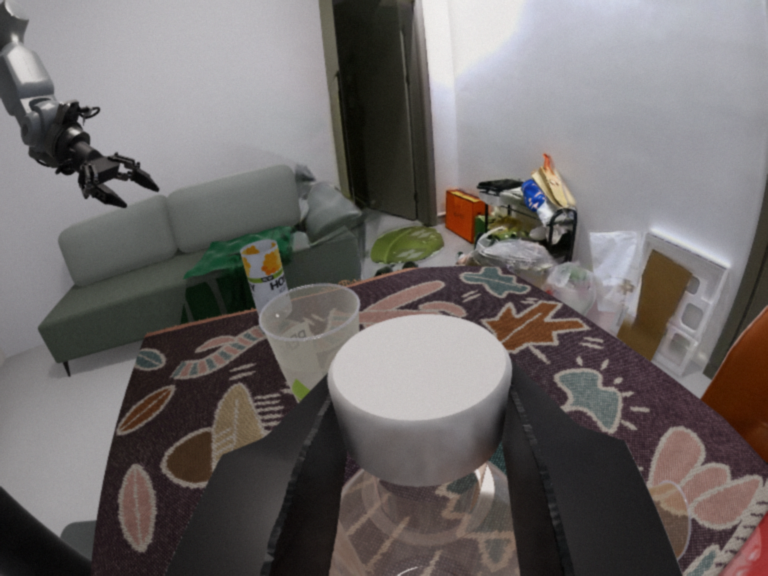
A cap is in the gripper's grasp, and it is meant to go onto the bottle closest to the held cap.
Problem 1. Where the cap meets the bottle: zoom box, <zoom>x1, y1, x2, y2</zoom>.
<zoom>240, 256, 560, 576</zoom>
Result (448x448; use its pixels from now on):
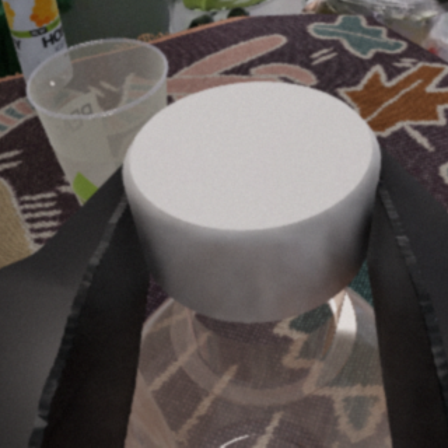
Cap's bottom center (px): (255, 228)
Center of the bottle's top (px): (264, 317)
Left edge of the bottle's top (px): (170, 316)
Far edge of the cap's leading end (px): (255, 158)
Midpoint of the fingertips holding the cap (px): (254, 151)
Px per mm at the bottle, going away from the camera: 4.3
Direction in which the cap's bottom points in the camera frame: [0.11, 0.90, 0.42]
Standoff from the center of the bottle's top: 33.5 mm
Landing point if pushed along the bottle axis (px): (257, 334)
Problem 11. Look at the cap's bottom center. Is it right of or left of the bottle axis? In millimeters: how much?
Left, 1.4 mm
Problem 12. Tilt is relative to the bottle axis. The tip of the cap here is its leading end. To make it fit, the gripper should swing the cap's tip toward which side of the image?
Left
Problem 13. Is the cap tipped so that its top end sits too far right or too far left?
left
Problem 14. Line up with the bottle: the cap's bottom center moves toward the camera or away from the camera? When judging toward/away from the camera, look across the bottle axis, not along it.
Away
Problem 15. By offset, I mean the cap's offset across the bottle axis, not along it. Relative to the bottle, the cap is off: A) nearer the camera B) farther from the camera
A
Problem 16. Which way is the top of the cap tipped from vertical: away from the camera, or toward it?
away
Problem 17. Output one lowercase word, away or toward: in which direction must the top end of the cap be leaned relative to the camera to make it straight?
toward
